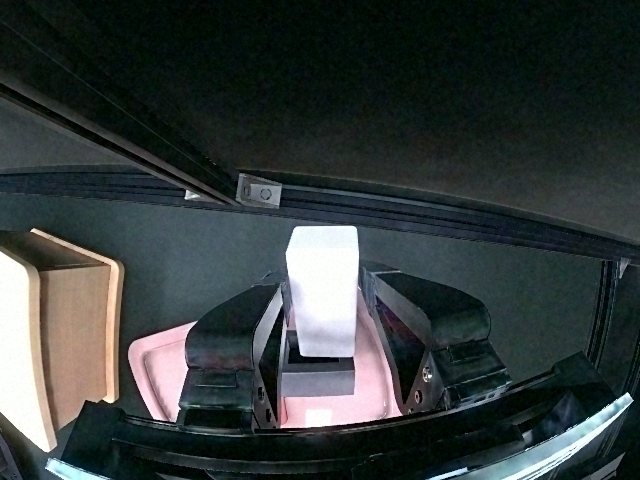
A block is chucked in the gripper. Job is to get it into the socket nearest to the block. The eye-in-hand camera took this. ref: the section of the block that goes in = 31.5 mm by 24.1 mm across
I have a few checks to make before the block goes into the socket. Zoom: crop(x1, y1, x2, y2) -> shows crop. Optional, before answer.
crop(250, 200, 460, 410)
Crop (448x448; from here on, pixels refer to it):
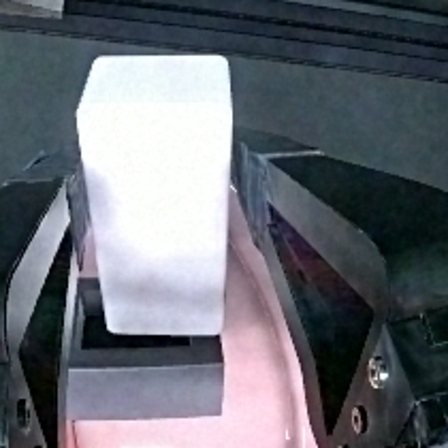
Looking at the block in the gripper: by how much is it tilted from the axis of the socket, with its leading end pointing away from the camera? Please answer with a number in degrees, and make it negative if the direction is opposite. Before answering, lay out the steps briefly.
If it were straight, the block would be seen about 47° from end-on
It's seen about 40° from end-on
Its back end leans 47 - 40 = 7° closer to the camera, so its leading end points farther from the camera
Answer: +7
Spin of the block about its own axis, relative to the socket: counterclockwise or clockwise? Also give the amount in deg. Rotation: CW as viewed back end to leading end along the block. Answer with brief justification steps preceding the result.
Across its leading end, its midline runs from (113, 302) to (221, 304)
Matched to the socket, that would run from (112, 306) to (221, 300)
So it's rolled about 5° clockwise
Answer: clockwise, 5 degrees
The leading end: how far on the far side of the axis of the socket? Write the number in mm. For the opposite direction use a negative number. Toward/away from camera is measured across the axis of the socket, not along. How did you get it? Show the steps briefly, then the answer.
Leading end at (167, 303), socket at (133, 317)
Gap along the axis ≈ 4.5 mm
Pushed straight in, it lands at (167, 315)
Its miss has a component of 0.2 px farther from the camera
Scale that way ≈ 2.36 px/mm
Offset = 0.2 / 2.36 = 0.1 mm
Answer: +0.1
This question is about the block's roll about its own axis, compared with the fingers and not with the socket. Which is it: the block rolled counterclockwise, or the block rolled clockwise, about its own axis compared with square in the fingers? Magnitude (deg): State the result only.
clockwise, 8 degrees
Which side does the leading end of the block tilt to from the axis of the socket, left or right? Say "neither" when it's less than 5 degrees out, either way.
neither
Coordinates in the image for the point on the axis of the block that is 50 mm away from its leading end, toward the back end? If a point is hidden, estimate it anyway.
(160, 163)
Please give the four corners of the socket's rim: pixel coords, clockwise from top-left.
(80, 290), (186, 287), (192, 345), (74, 349)
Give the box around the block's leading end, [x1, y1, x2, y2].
[108, 272, 222, 337]
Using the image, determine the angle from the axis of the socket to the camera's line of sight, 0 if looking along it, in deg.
46 degrees
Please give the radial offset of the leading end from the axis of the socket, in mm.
9.8 mm
